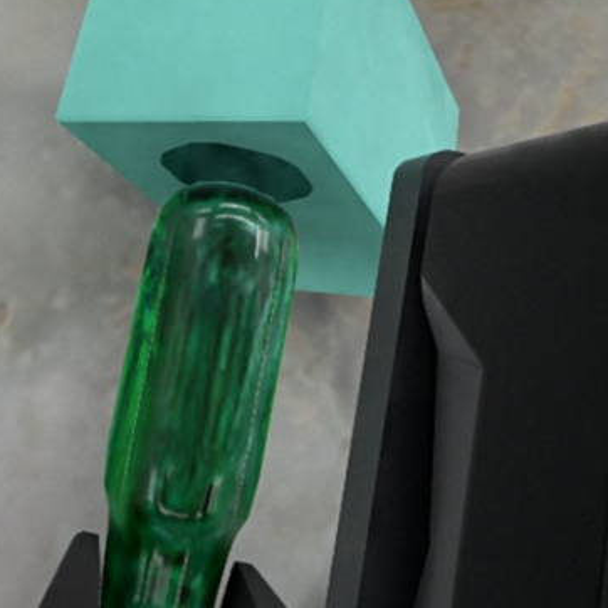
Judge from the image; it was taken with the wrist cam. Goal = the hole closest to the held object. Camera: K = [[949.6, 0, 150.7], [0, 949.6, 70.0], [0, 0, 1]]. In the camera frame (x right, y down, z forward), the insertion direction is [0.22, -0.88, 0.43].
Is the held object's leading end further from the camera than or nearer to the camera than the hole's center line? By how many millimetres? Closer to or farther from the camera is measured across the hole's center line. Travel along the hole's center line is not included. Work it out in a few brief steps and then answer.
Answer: Leading end at [235, 186], hole at [235, 174]
Gap along the axis ≈ 2.5 mm
Pushed straight in, it lands at [238, 171]
Its miss has a component of 3.5 px nearer to the camera
Scale that way ≈ 2.14 px/mm
Offset = 3.5 / 2.14 = 1.6 mm
Answer: Nearer, 1.6 mm
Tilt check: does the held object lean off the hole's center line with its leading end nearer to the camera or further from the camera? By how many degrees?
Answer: Nearer, 13 degrees
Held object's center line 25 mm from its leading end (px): [205, 342]
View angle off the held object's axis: 83 degrees
